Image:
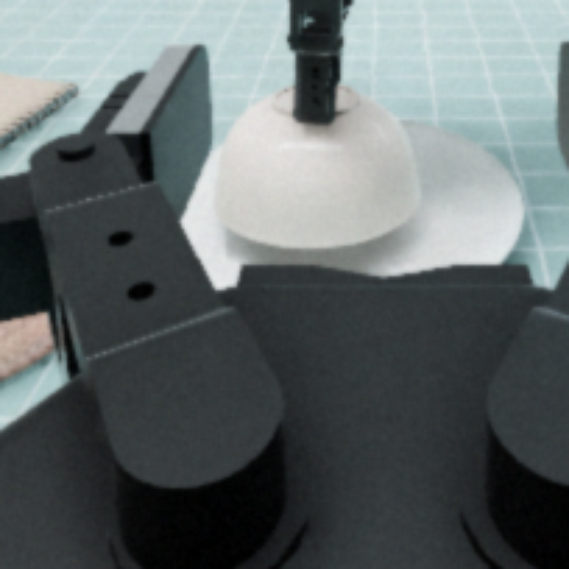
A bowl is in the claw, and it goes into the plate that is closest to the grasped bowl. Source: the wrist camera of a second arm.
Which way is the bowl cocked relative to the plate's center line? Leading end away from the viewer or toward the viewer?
toward

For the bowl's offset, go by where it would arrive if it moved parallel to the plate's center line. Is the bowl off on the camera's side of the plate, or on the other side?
the camera's side

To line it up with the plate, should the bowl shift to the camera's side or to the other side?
the other side

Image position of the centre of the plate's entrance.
[345, 197]

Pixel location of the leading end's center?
[317, 193]

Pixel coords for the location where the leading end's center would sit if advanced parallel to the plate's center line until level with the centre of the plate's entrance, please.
[317, 209]

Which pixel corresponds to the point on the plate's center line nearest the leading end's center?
[345, 182]

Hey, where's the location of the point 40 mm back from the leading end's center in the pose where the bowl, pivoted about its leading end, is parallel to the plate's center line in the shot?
[315, 128]
